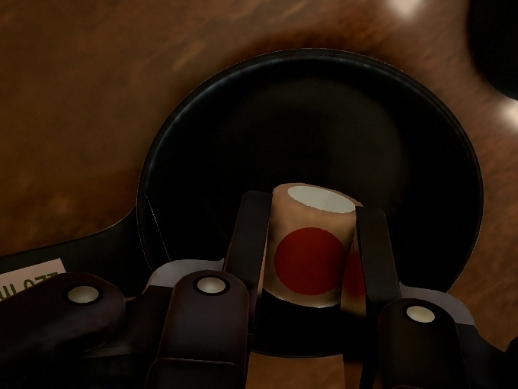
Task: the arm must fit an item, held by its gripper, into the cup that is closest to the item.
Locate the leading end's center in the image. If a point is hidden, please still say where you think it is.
x=309, y=226
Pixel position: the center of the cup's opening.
x=308, y=214
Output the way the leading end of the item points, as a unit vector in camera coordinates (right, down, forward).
[0.04, -0.31, 0.95]
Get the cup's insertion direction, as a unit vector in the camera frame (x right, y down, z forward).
[0.04, -0.32, 0.95]
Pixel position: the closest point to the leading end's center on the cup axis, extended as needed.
x=309, y=229
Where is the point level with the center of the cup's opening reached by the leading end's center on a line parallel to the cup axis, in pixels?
x=309, y=211
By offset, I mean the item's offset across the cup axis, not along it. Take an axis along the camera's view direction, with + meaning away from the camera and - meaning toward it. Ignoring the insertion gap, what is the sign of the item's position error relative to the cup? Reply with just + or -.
-
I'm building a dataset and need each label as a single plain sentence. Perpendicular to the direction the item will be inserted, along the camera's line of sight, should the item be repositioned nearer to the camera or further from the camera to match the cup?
It should be repositioned further from the camera.
